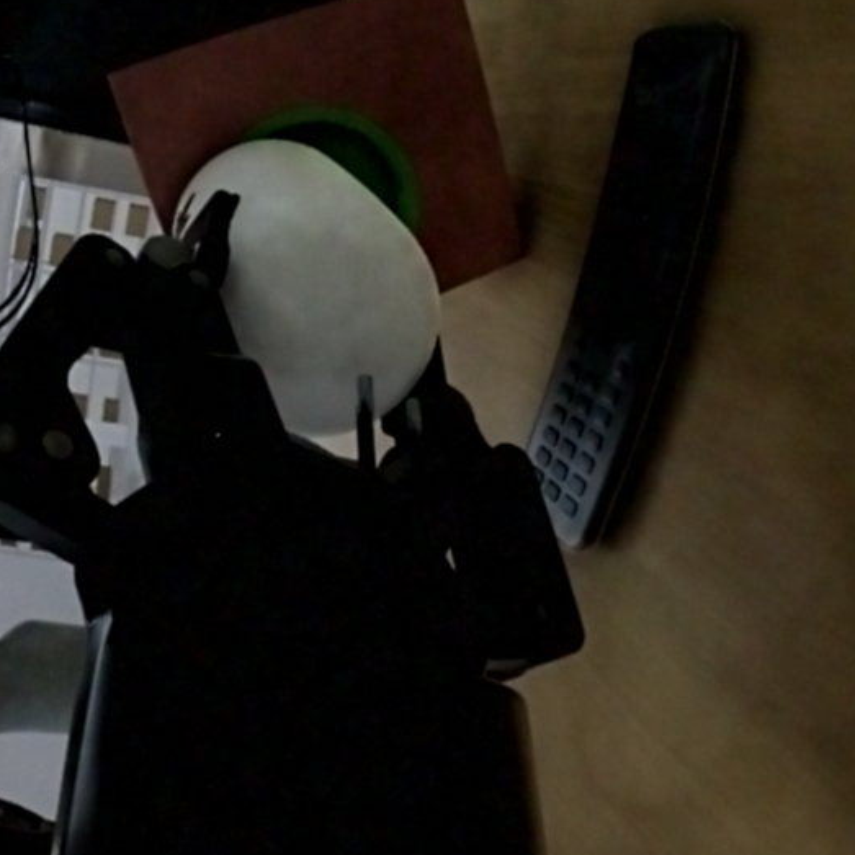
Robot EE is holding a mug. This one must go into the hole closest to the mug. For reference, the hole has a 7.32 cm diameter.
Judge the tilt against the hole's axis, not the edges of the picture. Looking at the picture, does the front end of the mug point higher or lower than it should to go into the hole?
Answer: higher

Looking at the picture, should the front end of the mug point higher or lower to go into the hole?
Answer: lower

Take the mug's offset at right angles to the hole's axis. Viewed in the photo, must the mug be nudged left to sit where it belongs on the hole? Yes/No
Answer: No

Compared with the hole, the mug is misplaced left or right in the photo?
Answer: Left

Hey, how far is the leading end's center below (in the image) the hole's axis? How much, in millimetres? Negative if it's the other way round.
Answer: +4

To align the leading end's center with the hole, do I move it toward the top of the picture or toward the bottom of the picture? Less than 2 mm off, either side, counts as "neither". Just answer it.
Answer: up

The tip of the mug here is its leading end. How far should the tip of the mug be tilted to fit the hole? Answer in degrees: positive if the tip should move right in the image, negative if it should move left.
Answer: -2°

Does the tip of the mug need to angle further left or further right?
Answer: Further left

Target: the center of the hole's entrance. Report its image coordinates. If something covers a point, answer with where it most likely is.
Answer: (316, 217)

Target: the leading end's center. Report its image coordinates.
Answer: (269, 233)

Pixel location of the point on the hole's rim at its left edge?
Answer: (219, 223)

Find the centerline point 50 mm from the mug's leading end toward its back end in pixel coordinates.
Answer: (293, 280)

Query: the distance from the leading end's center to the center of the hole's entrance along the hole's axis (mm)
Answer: 4 mm

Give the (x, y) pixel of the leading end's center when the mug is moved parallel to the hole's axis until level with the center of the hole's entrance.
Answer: (267, 231)
